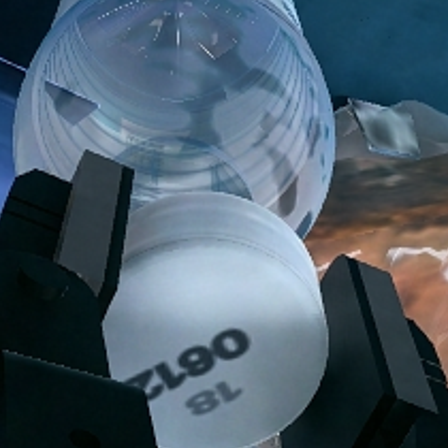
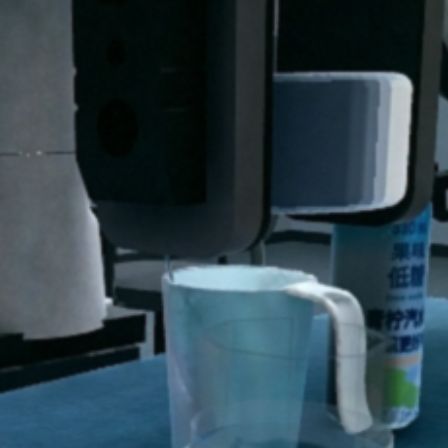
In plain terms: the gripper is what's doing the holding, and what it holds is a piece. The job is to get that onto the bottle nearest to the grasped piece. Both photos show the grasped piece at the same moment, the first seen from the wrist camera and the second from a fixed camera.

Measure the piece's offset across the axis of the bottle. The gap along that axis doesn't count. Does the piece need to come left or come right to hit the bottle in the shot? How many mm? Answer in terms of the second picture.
Right, 2.2 mm
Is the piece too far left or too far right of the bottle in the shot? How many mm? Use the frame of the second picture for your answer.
Left, 2.2 mm
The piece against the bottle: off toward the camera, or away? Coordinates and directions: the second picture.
away
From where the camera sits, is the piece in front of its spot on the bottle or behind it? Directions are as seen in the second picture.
behind
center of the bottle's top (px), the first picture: (171, 258)
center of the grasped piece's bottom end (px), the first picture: (201, 293)
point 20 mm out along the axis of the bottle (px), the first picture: (170, 325)
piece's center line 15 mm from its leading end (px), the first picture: (202, 351)
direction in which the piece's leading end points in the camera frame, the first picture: [0.01, -0.41, 0.91]
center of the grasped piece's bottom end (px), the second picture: (281, 202)
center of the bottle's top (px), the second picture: (293, 336)
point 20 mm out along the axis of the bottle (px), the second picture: (299, 180)
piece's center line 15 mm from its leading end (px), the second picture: (285, 83)
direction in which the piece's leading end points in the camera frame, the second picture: [0.01, 0.98, 0.22]
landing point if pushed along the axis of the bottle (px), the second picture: (276, 327)
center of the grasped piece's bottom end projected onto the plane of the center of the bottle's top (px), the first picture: (200, 238)
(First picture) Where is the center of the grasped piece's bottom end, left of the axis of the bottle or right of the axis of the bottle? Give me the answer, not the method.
right
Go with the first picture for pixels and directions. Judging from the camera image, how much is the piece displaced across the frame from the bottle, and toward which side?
4.2 mm toward the right
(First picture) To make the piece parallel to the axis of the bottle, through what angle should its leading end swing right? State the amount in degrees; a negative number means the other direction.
0
